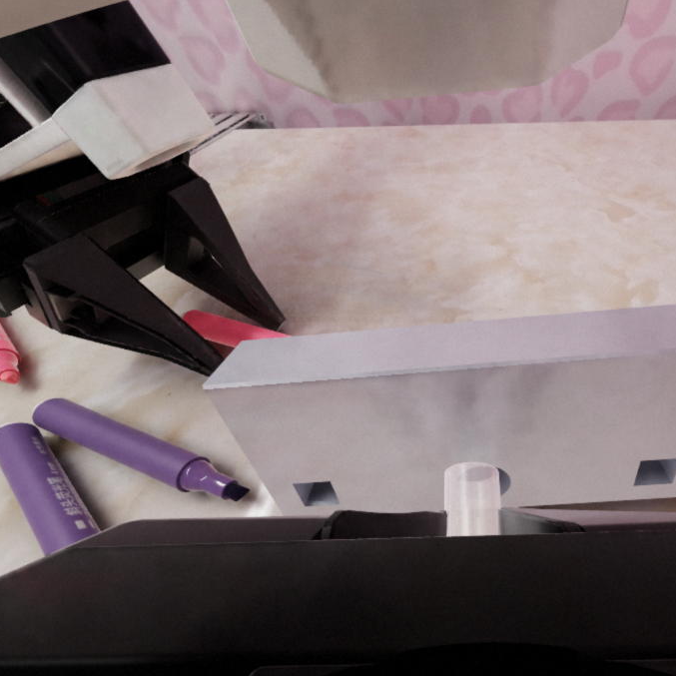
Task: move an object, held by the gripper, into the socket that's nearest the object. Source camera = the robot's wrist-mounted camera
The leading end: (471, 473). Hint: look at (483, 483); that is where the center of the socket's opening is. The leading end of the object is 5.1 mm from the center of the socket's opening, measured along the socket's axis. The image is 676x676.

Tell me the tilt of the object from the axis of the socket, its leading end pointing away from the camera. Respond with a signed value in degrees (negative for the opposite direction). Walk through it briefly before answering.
Leading end at (471, 473)
10 mm back along its center line: (472, 509)
If it were straight, that would be at (473, 504)
The difference has a component of 6.2 px away from the camera
At about 2.27 px/mm, that's 6.2 / 2.27 = 2.7 mm
Its back end leans asin(2.7 / 10) = 16° that way, so its leading end points towards the camera
So: -16
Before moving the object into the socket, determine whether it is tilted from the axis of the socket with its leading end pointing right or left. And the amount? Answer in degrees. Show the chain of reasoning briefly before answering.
Leading end at (471, 473)
10 mm back along its center line: (472, 509)
If it were straight, that would be at (473, 504)
The difference has a component of 0.7 px left
At about 3.85 px/mm, that's 0.7 / 3.85 = 0.2 mm
Its back end leans asin(0.2 / 10) = 1° that way, so its leading end points right
So: Right, 1°
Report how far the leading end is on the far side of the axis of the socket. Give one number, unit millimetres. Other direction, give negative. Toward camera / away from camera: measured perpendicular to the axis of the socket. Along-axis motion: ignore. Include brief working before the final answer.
Leading end at (471, 473), socket at (483, 483)
Gap along the axis ≈ 5.1 mm
Pushed straight in, it lands at (470, 458)
Its miss has a component of 25.5 px towards the camera
Scale that way ≈ 2.16 px/mm
Offset = 25.5 / 2.16 = 11.8 mm
So: -11.8
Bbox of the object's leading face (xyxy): [444, 461, 498, 483]
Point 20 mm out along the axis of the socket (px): (488, 547)
